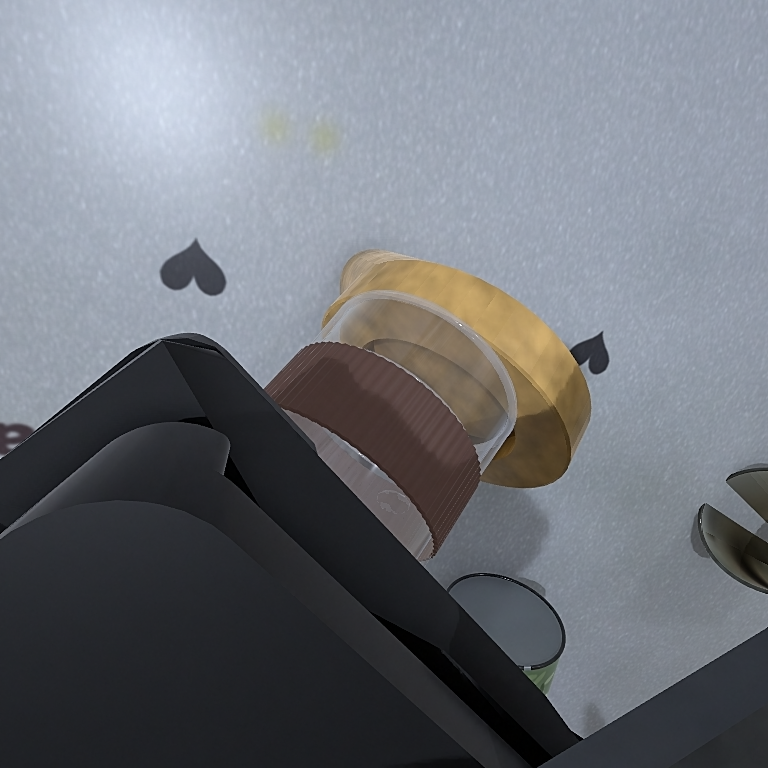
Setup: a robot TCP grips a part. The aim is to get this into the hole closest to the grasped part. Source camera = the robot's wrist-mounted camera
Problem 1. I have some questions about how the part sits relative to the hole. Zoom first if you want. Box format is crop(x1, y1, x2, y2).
crop(260, 80, 710, 530)
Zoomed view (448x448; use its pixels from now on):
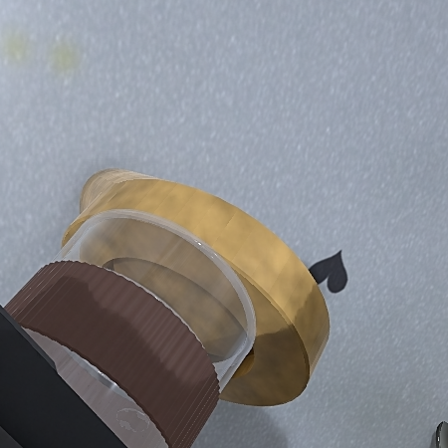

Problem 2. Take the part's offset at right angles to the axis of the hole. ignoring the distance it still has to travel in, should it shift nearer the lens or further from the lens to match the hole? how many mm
further from the lens, 27.3 mm

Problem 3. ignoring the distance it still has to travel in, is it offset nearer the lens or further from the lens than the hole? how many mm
nearer the lens, 27.3 mm

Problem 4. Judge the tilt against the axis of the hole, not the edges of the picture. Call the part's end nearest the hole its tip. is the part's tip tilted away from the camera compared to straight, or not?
yes

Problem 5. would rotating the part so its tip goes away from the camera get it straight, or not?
no

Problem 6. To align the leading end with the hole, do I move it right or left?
right

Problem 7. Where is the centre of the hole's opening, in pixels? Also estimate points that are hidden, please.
(170, 322)

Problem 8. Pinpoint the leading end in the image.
(158, 295)

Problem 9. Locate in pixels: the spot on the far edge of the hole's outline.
(149, 348)

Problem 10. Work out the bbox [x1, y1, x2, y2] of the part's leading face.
[75, 207, 256, 367]

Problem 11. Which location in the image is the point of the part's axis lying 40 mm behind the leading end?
(92, 381)

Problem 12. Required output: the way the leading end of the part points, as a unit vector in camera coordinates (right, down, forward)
[0.54, -0.66, 0.53]

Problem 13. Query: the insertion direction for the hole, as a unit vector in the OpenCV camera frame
[0.55, -0.72, 0.42]

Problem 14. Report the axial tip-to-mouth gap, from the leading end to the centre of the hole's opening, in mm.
7.5 mm

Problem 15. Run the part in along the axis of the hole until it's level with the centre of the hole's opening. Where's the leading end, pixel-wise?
(168, 280)

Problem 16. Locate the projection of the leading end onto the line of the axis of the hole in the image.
(160, 336)
